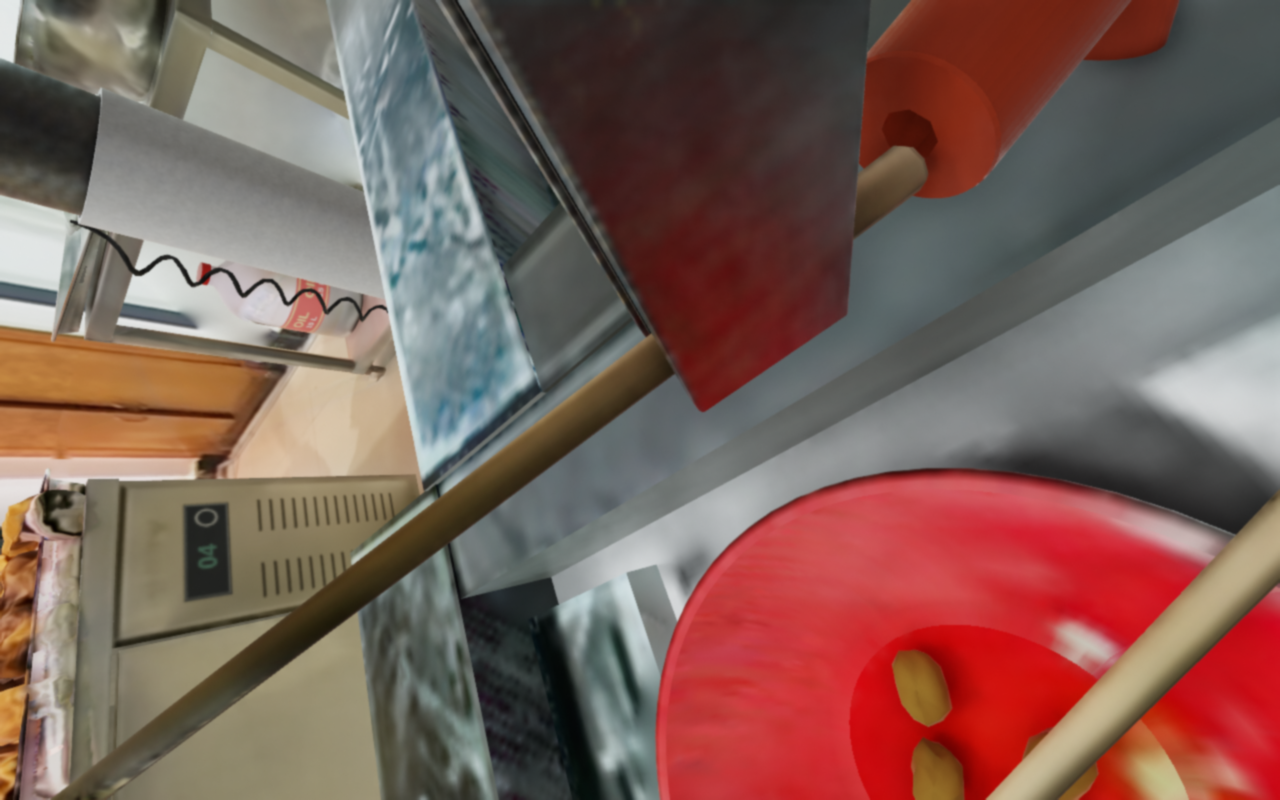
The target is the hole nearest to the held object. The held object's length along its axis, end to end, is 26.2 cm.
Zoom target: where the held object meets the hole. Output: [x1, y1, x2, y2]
[850, 70, 1020, 240]
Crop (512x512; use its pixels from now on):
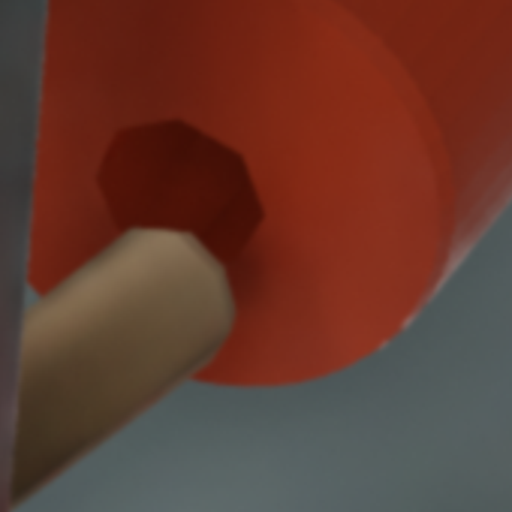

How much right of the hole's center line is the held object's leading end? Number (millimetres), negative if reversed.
2.9

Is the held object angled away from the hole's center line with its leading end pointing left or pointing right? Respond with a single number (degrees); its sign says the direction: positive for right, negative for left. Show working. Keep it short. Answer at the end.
Leading end at (194, 278)
10 mm back along its center line: (1, 425)
If it were straight, that would be at (50, 451)
The difference has a component of 55.0 px left
At about 23.04 px/mm, that's 55.0 / 23.04 = 2.4 mm
Its back end leans asin(2.4 / 10) = 14° that way, so its leading end points right
Answer: 14

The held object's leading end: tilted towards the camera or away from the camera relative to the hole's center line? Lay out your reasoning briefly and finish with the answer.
If it were straight, the held object would be seen about 53° from end-on
It's seen about 61° from end-on
Its back end leans 61 - 53 = 8° away from the camera, so its leading end points towards the camera
Answer: Towards

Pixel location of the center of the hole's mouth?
(177, 195)

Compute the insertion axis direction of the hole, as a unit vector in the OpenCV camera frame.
[0.64, -0.77, 0.03]

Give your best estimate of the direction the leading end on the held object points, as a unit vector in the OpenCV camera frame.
[0.79, -0.60, -0.11]

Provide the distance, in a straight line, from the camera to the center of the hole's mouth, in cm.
8.3 cm

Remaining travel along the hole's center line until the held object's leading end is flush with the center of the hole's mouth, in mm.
2.4 mm

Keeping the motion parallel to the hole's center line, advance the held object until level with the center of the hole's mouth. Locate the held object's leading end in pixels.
(229, 235)
